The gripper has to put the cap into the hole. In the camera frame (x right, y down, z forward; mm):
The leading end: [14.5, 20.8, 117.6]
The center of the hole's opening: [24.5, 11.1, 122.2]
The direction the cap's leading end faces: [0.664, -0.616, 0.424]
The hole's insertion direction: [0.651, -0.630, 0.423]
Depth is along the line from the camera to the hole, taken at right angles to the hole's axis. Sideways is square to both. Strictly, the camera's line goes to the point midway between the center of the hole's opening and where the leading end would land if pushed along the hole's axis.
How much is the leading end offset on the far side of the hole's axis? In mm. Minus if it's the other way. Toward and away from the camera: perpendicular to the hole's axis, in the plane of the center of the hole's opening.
2
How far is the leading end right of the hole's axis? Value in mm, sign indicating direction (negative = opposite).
0
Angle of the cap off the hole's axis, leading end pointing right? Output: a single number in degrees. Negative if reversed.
1
